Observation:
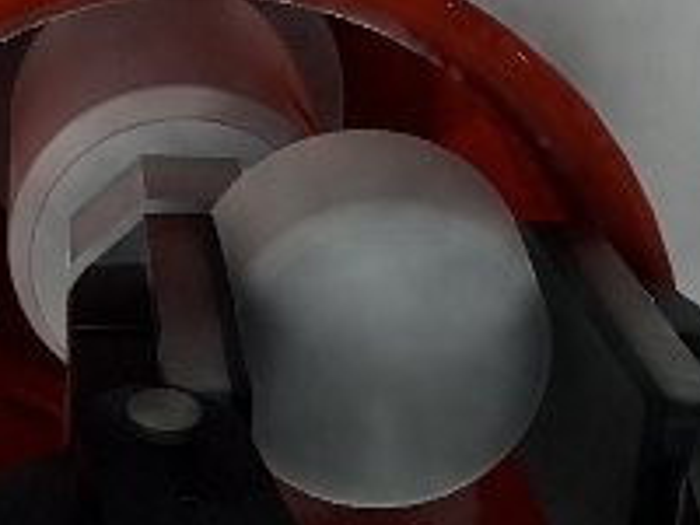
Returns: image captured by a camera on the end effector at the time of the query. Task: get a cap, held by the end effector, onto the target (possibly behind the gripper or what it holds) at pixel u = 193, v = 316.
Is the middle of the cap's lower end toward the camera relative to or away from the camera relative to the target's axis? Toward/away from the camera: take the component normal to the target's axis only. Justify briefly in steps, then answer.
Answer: Leading end at [356, 288], target at [193, 316]
Gap along the axis ≈ 6.7 mm
Pushed straight on, it lands at [345, 259]
Its miss has a component of 17.6 px toward the camera
Scale that way ≈ 9.29 px/mm
Offset = 17.6 / 9.29 = 1.9 mm
Final answer: toward
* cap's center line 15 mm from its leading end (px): [385, 364]
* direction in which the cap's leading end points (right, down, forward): [0.02, -0.28, 0.96]
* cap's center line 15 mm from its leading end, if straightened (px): [384, 361]
